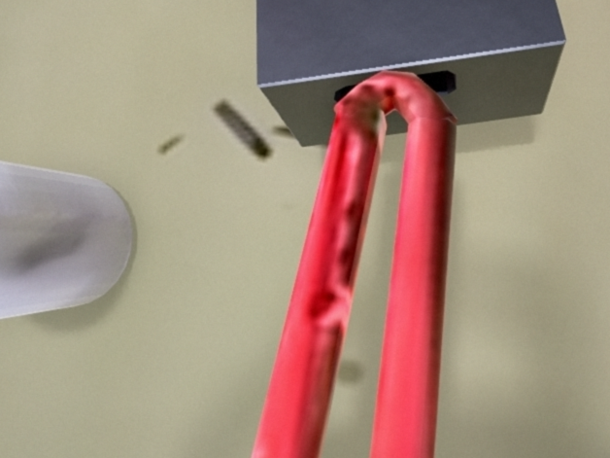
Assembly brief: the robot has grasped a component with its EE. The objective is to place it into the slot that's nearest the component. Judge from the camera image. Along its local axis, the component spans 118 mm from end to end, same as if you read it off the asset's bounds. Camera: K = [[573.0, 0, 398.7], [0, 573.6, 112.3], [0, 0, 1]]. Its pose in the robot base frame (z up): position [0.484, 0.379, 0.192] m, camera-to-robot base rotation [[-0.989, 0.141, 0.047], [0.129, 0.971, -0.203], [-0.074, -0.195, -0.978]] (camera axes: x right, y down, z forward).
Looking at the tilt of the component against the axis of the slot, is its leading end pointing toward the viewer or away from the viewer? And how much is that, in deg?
away, 5 deg
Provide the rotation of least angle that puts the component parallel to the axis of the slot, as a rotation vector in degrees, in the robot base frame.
[-6, -3, 13]
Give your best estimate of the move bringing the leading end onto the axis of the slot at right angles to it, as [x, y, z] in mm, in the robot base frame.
[1.8, 1.9, -8.6]
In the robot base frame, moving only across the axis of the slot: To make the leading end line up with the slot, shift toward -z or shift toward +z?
-z
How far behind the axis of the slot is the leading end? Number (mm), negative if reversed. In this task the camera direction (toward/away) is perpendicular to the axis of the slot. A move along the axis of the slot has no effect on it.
-8.9
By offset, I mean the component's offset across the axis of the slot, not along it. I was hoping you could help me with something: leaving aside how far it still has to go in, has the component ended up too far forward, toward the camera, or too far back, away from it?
forward
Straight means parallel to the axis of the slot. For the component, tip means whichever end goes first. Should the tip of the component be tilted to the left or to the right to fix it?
The tip should be tilted to the left.
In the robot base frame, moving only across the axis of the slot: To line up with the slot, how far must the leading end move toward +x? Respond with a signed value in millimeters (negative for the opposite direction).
+1.8
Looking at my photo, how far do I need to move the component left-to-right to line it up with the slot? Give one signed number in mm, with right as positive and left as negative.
-1.4 mm
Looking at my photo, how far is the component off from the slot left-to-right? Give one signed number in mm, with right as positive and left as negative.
+1.4 mm
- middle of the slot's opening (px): (394, 90)
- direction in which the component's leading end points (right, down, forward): [0.14, -0.87, 0.47]
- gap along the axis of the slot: 1.4 mm
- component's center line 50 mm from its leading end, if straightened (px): (437, 374)
